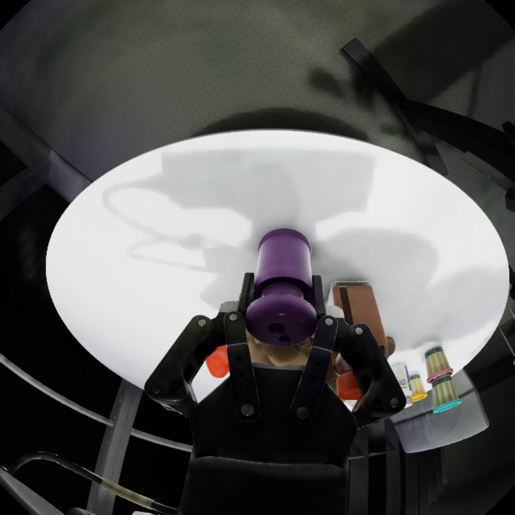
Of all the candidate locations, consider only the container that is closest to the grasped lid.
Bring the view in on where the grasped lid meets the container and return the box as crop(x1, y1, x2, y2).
crop(230, 240, 340, 350)
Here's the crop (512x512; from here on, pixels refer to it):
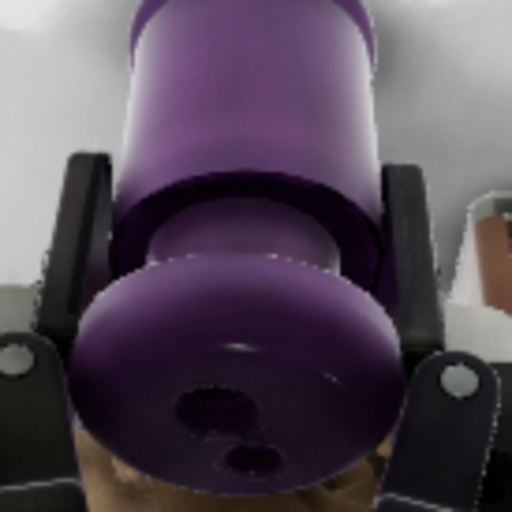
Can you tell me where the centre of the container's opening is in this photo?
x=246, y=267
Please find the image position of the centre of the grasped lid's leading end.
x=243, y=264
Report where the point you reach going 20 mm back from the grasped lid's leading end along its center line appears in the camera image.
x=236, y=372
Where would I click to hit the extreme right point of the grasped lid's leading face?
x=339, y=268
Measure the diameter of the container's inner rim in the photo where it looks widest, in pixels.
258
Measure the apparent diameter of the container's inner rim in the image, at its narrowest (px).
163
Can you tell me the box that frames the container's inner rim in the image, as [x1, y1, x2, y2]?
[119, 177, 376, 341]
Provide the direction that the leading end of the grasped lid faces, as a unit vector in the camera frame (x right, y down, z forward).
[0.12, -0.63, 0.77]
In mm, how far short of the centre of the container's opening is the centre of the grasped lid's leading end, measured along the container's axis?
1.1 mm
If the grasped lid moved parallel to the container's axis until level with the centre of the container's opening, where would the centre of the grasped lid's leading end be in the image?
x=243, y=259
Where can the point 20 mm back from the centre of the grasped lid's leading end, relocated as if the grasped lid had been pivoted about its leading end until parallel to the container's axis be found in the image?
x=239, y=375
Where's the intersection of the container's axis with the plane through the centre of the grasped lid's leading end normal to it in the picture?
x=246, y=272
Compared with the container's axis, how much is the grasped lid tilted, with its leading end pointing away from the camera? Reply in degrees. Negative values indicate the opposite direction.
2
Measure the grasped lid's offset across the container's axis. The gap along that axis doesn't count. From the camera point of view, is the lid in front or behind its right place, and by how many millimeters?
In front, 1.9 mm
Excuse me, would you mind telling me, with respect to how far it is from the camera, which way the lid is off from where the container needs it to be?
Too near the camera
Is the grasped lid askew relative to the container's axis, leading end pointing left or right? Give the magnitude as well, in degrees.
1 degree right
